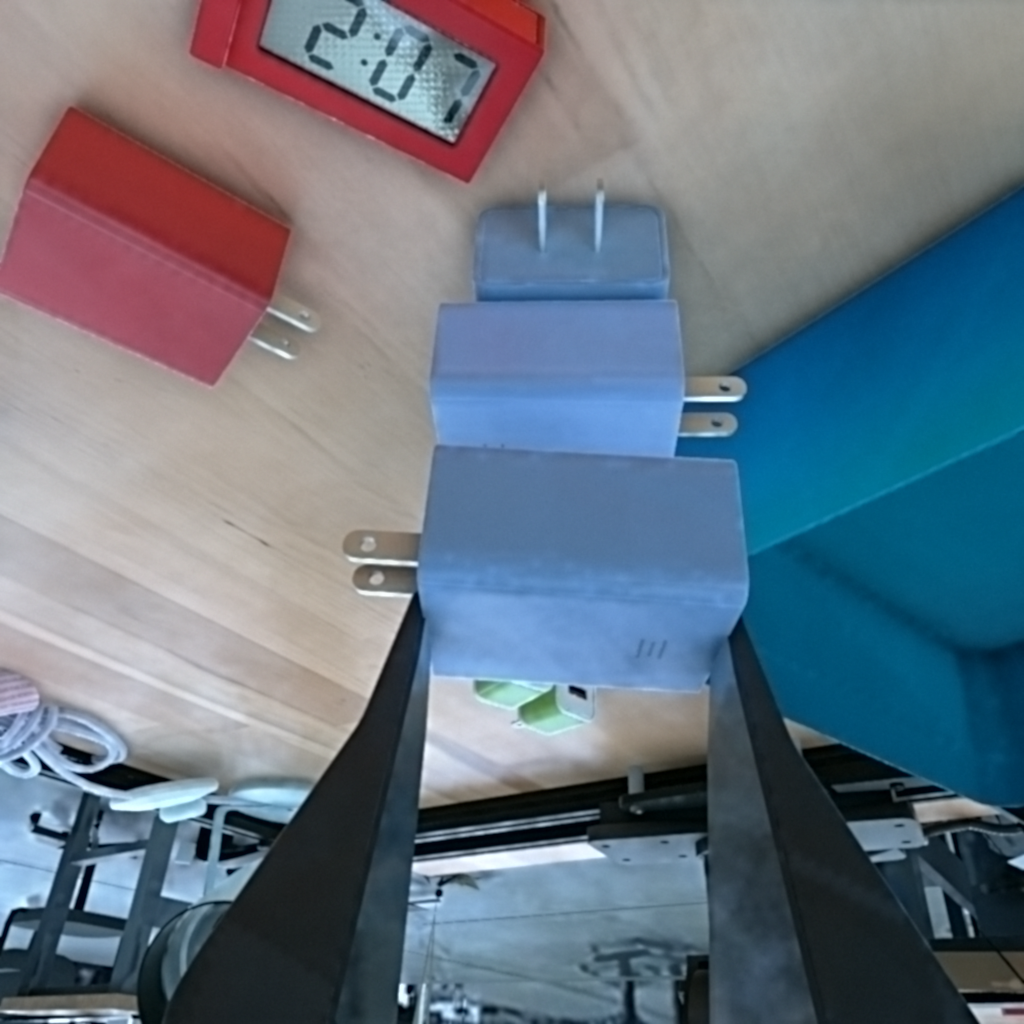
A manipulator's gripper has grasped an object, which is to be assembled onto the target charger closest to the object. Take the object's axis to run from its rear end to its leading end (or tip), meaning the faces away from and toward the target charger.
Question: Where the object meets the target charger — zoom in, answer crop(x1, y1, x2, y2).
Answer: crop(250, 200, 880, 830)
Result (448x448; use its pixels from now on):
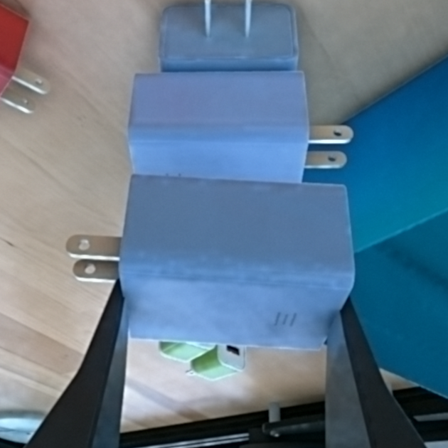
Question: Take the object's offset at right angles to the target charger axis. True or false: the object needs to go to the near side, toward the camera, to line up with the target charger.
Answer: False
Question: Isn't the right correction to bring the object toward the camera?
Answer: No
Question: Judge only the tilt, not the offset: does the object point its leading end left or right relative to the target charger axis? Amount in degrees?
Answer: right, 1 deg
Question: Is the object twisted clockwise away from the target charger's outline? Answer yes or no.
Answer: Yes
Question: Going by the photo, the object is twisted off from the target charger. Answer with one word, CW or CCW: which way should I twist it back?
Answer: CCW
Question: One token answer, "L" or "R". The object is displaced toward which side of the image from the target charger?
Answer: R
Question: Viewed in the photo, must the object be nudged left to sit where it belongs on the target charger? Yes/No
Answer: Yes
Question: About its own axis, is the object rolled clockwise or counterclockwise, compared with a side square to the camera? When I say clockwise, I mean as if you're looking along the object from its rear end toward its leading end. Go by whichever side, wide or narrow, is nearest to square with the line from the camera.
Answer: clockwise
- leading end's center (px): (231, 221)
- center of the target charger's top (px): (217, 181)
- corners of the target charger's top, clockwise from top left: (126, 137), (310, 136), (296, 219), (141, 218)
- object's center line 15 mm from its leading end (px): (230, 268)
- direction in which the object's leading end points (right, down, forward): [0.06, -0.83, 0.55]
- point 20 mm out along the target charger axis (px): (217, 233)
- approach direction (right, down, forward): [0.04, -0.83, 0.56]
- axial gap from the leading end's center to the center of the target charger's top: 25.1 mm
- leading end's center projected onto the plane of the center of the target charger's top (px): (231, 153)
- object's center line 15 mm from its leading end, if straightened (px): (231, 268)
